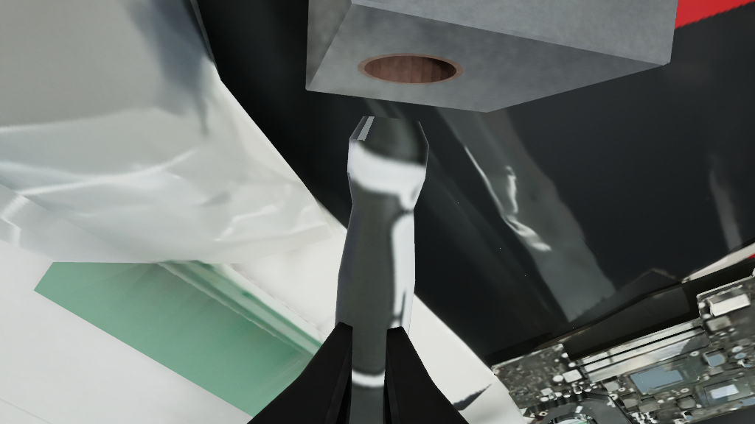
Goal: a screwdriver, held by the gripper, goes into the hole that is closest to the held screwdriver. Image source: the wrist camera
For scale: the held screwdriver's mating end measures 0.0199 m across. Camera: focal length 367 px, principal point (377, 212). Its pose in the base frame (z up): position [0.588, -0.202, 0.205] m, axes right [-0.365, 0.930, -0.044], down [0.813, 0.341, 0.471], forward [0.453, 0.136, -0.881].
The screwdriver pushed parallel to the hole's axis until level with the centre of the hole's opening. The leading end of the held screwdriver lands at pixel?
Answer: (394, 70)
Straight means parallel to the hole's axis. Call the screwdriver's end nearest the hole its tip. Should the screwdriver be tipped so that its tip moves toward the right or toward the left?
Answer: Its tip should move toward the left.
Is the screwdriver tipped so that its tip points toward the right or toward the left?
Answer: Its tip points toward the right.
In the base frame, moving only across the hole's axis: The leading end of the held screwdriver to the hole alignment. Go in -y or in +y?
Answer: +y
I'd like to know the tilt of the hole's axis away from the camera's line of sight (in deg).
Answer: 74
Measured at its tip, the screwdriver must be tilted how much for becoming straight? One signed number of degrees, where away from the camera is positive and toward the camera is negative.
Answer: +7°
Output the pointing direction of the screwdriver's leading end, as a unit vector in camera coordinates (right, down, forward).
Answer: [0.09, -0.97, -0.21]
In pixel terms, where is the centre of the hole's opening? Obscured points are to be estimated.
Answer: (409, 71)
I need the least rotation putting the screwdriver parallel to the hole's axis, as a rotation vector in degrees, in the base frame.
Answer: [2, -7, 2]
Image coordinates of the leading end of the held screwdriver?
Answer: (391, 118)
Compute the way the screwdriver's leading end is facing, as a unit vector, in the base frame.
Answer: [-0.92, -0.28, -0.27]
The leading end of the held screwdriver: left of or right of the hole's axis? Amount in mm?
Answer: 3.9 mm left
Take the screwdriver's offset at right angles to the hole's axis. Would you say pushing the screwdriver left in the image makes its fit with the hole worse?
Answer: Yes
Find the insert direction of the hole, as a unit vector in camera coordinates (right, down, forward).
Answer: [0.06, -0.99, -0.09]
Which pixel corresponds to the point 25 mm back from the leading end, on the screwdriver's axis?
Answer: (382, 216)
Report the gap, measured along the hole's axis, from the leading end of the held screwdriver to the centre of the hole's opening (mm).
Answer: 11.7
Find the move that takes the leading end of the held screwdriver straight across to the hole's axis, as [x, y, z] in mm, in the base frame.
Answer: [-1.3, 3.6, 0.2]
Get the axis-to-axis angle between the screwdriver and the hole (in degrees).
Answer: 7
